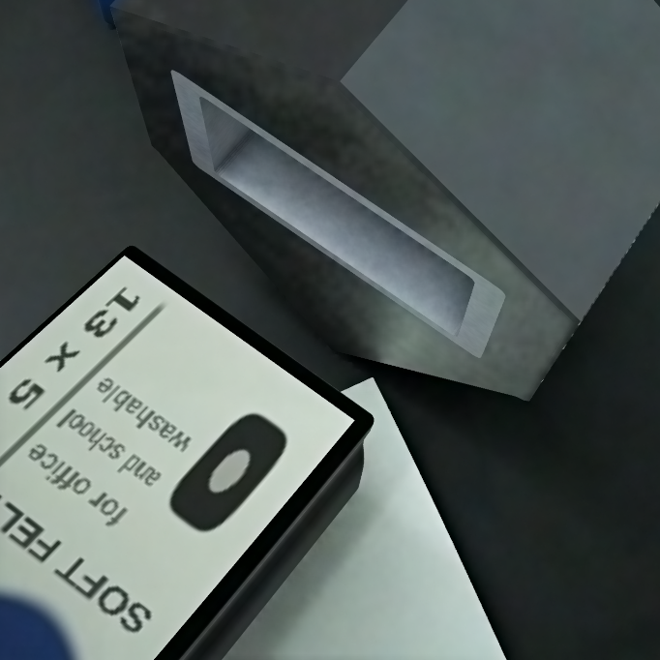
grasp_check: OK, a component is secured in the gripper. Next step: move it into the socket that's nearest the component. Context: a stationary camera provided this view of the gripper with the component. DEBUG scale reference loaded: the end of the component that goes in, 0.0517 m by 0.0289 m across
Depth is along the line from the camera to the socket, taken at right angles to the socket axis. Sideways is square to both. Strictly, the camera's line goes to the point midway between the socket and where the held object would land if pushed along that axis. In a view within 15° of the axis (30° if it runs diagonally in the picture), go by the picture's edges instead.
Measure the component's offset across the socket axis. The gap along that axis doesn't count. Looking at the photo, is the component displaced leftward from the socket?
No

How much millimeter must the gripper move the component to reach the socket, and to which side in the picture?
3.8 mm to the left

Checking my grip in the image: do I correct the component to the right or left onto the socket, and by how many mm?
Left, 3.8 mm

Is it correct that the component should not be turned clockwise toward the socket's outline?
No

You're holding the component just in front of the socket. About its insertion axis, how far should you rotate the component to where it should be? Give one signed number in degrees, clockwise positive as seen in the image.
+4.2°

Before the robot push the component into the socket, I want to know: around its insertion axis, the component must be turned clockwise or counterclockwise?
Clockwise

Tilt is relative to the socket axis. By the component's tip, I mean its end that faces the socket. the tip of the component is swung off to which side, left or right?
right

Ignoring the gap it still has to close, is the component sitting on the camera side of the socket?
No

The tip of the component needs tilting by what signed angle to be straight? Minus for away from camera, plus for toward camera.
+11.3°

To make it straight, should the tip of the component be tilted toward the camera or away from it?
The tip should be tilted 11.3° toward the camera.
